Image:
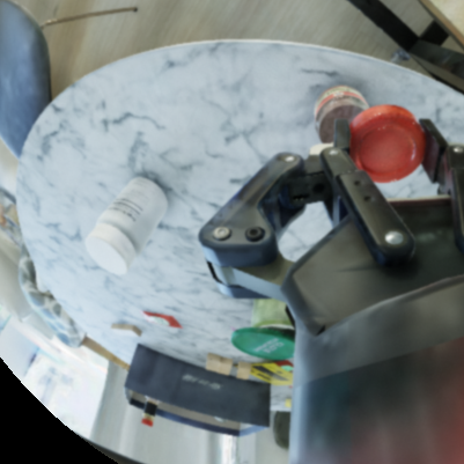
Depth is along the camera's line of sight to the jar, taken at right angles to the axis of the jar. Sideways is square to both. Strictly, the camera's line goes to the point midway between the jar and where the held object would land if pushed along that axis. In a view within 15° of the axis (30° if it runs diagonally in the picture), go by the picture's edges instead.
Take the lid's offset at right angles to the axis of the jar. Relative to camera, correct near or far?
Far

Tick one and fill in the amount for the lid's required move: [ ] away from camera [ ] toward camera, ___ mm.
Away from camera, 6.0 mm

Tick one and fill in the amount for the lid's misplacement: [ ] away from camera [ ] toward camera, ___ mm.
Toward camera, 6.0 mm

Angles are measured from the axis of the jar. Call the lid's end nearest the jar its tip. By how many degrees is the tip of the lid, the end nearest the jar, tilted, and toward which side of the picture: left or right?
8° to the right

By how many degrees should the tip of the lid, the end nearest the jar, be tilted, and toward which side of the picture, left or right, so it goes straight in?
8° to the left

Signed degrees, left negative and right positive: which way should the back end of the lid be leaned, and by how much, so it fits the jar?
+8°

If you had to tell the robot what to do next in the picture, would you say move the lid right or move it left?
I'd say move it left.

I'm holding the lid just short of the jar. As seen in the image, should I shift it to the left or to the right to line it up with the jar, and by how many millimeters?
To the left, 19.5 mm
